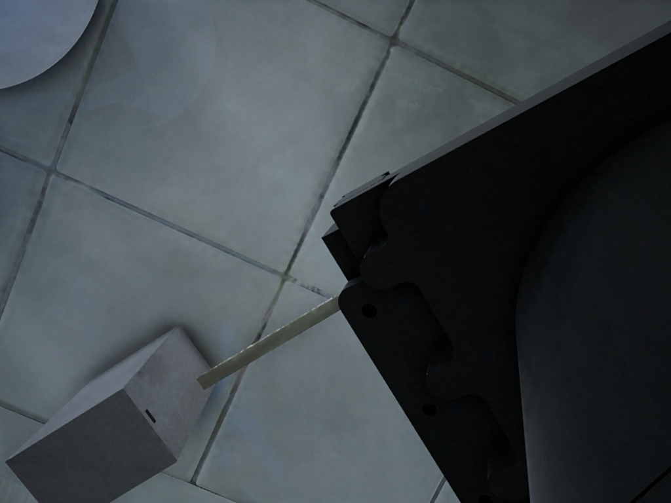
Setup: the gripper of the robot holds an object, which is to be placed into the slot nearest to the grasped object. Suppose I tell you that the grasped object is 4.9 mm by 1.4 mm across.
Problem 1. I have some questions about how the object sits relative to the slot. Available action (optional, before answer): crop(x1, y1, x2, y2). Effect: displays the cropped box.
crop(110, 293, 320, 503)
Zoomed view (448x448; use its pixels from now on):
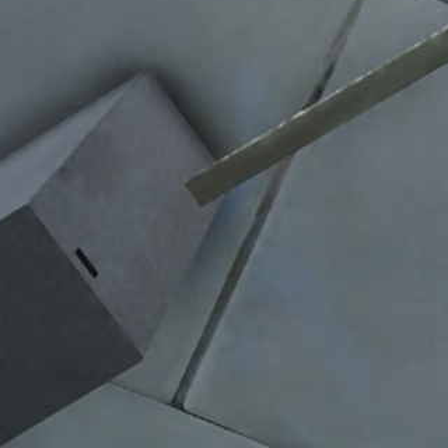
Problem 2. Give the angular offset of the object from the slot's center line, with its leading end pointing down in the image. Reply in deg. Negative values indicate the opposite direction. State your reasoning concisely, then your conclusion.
Leading end at (193, 193)
30 mm back along its center line: (356, 97)
If it were straight, that would be at (353, 95)
The difference has a component of 3.7 px down in the image
At about 6.45 px/mm, that's 3.7 / 6.45 = 0.6 mm
Its tail end leans asin(0.6 / 30) = 1° that way, so its leading end points up in the image
Answer: -1
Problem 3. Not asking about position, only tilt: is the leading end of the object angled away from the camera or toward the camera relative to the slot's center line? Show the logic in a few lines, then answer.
Leading end at (193, 193)
30 mm back along its center line: (356, 97)
If it were straight, that would be at (353, 95)
The difference has a component of 1.4 px away from the camera
At about 1.68 px/mm, that's 1.4 / 1.68 = 0.8 mm
Its tail end leans asin(0.8 / 30) = 2° that way, so its leading end points toward the camera
Answer: Toward
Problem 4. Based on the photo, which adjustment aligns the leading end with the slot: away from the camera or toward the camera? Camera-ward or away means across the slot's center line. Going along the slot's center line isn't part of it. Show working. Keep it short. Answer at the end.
Leading end at (193, 193), slot at (86, 263)
Gap along the axis ≈ 21.9 mm
Pushed straight in, it lands at (79, 263)
Its miss has a component of 6.5 px toward the camera
Scale that way ≈ 3.39 px/mm
Offset = 6.5 / 3.39 = 1.9 mm
Answer: Away
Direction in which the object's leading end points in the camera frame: [-0.86, 0.51, 0.05]
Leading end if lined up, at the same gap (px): (199, 193)
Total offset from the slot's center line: 2.0 mm
